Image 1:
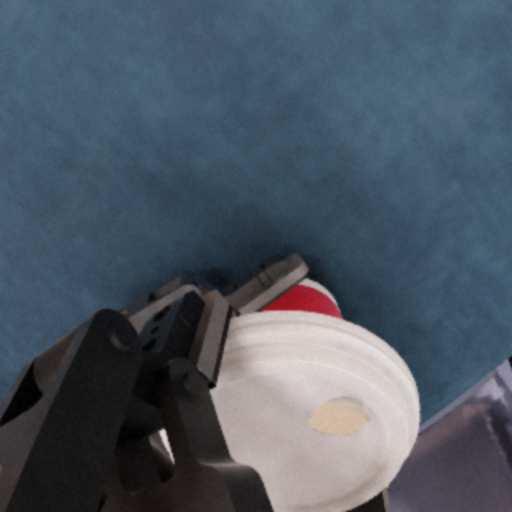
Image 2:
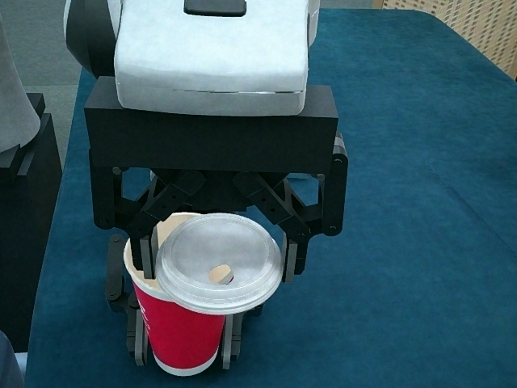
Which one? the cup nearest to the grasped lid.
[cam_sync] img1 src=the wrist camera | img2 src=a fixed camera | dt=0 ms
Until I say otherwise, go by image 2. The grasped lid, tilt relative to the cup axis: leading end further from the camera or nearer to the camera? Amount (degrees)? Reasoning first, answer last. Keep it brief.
Leading end at (219, 264)
10 mm back along its center line: (219, 253)
If it were straight, that would be at (220, 253)
The difference has a component of 0.2 px further from the camera
At about 1.11 px/mm, that's 0.2 / 1.11 = 0.2 mm
Its rear end leans asin(0.2 / 10) = 1° that way, so its leading end points nearer to the camera
Answer: nearer, 1 degree
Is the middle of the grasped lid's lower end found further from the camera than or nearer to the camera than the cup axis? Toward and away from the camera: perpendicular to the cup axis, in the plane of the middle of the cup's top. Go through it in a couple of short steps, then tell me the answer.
Image 2: leading end at (219, 264), cup at (183, 249)
Image 1: leading end at (287, 421), cup at (287, 472)
Let g be the gap along the axis, d the offset away from image 2's camera, and s the offset to the right in image 2
s ≈ 24.1 mm
In image 2 it looks -10.8 mm out along the axis: 0.71 g + 0.7 d - 0.03 s = -10.8
In image 1 it looks -0.5 mm across the axis (right is positive): -0.76 d - 0.65 s = -0.5
Solving: g = 5.5 mm, d = -20.0 mm
Answer: nearer
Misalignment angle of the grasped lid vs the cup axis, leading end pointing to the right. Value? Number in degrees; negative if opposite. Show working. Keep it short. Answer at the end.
Leading end at (219, 264)
10 mm back along its center line: (219, 253)
If it were straight, that would be at (220, 253)
The difference has a component of 0.3 px to the left
At about 1.57 px/mm, that's 0.3 / 1.57 = 0.2 mm
Its rear end leans asin(0.2 / 10) = 1° that way, so its leading end points to the right
Answer: 1
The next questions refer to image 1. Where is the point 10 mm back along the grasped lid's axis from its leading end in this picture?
(286, 444)
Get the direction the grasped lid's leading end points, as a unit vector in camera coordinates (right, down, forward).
[0.03, -0.38, 0.92]
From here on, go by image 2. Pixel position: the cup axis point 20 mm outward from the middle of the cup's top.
(182, 227)
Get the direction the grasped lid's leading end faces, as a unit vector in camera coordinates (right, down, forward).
[-0.05, 0.79, 0.61]
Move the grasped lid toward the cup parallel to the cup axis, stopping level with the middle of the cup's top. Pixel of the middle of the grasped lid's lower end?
(219, 270)
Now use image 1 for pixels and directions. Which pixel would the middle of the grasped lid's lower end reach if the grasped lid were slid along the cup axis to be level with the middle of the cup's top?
(288, 410)
